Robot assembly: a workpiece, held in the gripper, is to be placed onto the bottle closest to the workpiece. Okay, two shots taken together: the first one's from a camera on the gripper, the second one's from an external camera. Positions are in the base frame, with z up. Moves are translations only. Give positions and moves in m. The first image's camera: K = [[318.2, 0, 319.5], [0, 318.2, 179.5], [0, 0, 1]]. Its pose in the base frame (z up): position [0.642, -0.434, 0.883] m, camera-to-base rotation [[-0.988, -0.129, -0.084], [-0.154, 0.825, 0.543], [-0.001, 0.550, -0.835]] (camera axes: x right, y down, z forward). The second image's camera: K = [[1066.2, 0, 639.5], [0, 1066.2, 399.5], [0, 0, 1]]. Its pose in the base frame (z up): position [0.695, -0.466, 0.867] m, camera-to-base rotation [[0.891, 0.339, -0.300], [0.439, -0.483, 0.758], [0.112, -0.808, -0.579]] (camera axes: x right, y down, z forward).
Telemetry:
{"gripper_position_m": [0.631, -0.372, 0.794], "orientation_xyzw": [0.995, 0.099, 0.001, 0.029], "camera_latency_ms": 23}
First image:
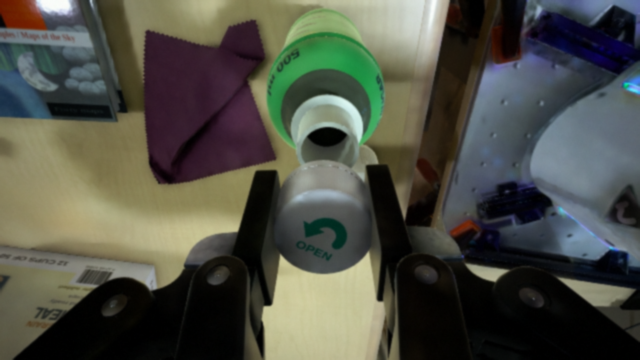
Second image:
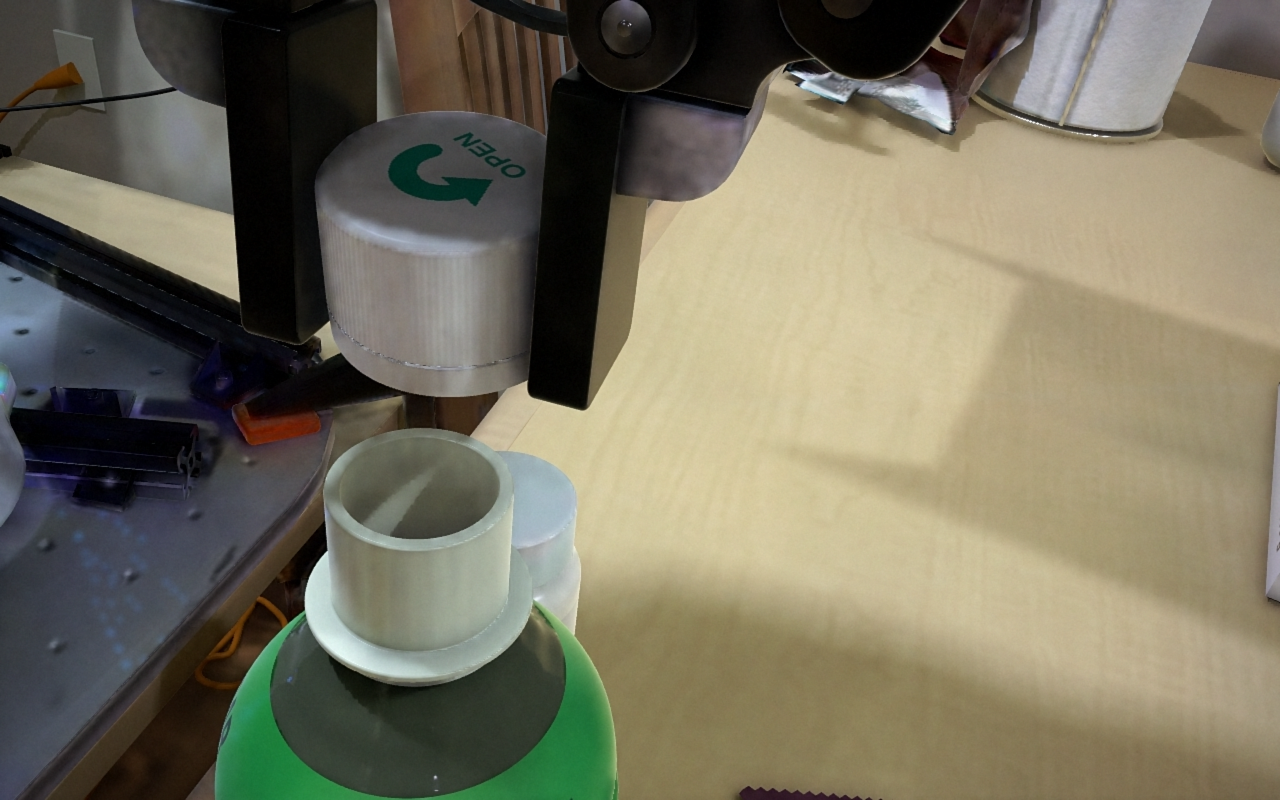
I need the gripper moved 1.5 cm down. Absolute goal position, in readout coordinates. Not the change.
[0.631, -0.372, 0.779]
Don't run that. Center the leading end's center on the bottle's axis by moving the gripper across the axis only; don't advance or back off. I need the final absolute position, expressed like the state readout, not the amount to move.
[0.630, -0.379, 0.794]
